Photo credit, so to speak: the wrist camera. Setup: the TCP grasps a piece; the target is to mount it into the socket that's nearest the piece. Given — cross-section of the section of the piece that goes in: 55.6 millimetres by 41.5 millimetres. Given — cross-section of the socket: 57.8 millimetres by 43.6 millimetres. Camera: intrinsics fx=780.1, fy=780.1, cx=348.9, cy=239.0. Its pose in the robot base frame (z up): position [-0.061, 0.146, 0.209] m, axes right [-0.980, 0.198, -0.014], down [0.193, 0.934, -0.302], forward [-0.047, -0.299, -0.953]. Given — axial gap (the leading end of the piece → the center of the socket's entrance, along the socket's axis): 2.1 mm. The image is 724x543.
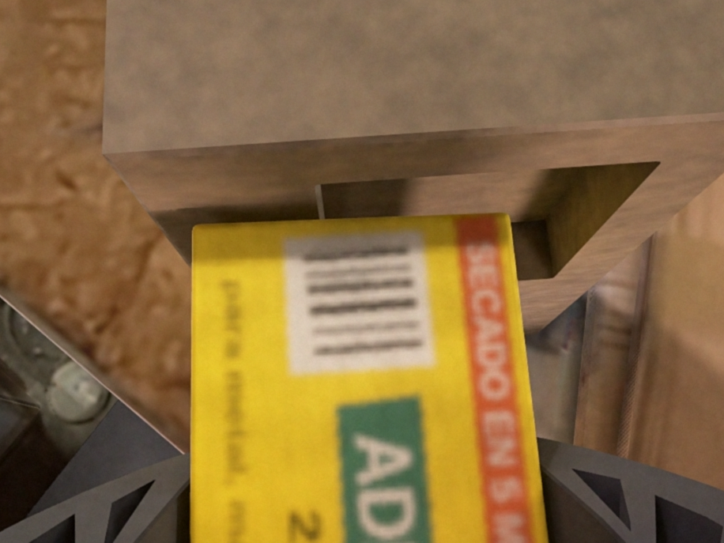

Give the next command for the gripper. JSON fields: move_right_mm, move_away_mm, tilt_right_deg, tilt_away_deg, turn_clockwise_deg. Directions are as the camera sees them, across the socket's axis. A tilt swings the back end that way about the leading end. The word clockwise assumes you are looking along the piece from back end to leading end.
{"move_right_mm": 18.2, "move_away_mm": -2.2, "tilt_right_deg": 0, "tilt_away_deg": 0, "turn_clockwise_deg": -1}

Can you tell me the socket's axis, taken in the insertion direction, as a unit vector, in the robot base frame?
[-0.13, -0.99, 0.00]

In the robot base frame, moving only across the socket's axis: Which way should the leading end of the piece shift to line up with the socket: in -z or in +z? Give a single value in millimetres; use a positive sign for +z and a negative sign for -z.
3.7

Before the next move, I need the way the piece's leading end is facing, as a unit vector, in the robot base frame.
[-0.13, -0.99, 0.00]

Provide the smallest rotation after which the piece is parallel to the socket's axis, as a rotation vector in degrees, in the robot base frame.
[0, 0, 0]

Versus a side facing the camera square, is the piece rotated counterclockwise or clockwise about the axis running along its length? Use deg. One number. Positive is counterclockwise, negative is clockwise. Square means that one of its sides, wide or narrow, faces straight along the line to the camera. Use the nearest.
-1
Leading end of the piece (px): (349, 268)
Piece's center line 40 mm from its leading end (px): (368, 528)
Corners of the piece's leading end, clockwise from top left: (190, 222), (507, 201), (452, 298), (245, 312)
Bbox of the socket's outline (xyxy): [314, 160, 663, 293]
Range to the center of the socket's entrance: 12.6 cm
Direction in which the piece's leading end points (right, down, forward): [-0.07, -0.95, 0.30]
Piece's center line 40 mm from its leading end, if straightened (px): (367, 528)
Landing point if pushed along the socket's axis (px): (348, 256)
